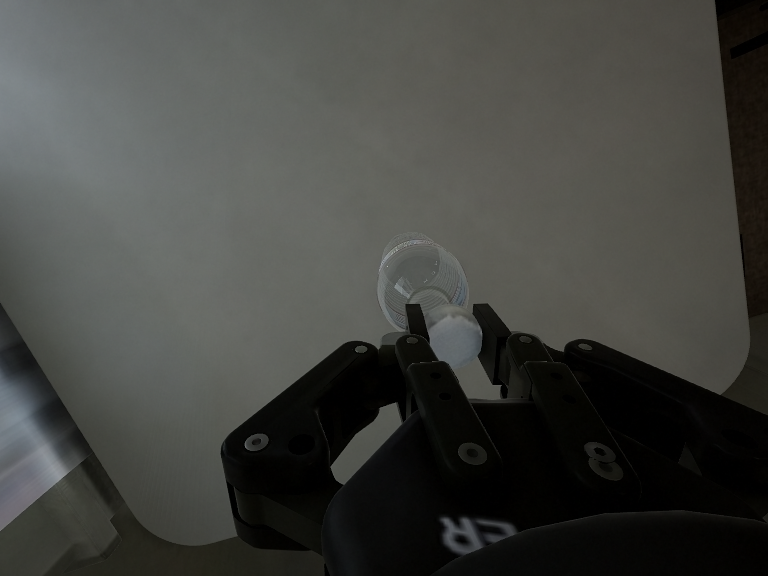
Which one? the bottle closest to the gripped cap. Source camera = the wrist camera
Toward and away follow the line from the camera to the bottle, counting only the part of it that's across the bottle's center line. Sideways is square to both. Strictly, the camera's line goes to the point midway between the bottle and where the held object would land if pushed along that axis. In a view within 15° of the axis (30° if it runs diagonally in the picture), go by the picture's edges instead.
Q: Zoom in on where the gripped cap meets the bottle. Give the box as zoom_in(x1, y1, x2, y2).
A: zoom_in(380, 260, 490, 370)
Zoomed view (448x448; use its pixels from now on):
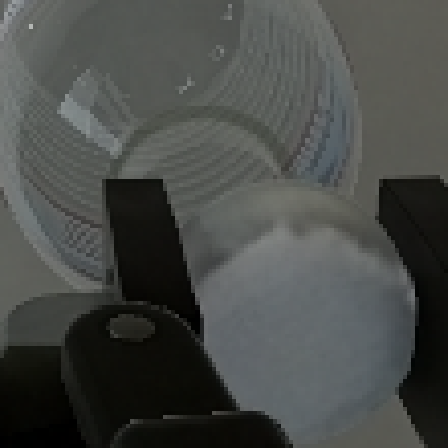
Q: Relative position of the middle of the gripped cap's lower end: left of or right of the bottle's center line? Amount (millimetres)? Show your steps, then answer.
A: Leading end at (276, 293), bottle at (209, 224)
Gap along the axis ≈ 24.0 mm
Pushed straight on, it lands at (246, 227)
Its miss has a component of 33.1 px right
Scale that way ≈ 7.58 px/mm
Offset = 33.1 / 7.58 = 4.4 mm
=> Right, 4.4 mm
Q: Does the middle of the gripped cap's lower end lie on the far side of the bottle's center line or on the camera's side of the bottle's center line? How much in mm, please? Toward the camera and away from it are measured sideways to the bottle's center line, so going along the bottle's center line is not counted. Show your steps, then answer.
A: Leading end at (276, 293), bottle at (209, 224)
Gap along the axis ≈ 24.0 mm
Pushed straight on, it lands at (246, 227)
Its miss has a component of 16.3 px away from the camera
Scale that way ≈ 7.15 px/mm
Offset = 16.3 / 7.15 = 2.3 mm
=> Far side, 2.3 mm
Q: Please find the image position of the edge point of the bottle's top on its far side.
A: (240, 298)
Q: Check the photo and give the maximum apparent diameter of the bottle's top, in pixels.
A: 171 px
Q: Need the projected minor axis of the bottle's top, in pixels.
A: 158 px
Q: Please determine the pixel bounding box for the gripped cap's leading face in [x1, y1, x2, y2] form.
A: [154, 177, 398, 402]
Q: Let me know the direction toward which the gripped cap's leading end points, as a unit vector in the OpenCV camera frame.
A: [-0.01, -0.30, 0.95]
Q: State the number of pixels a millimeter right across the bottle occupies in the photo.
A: 7.6
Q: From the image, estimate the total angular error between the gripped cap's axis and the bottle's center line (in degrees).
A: 4 degrees
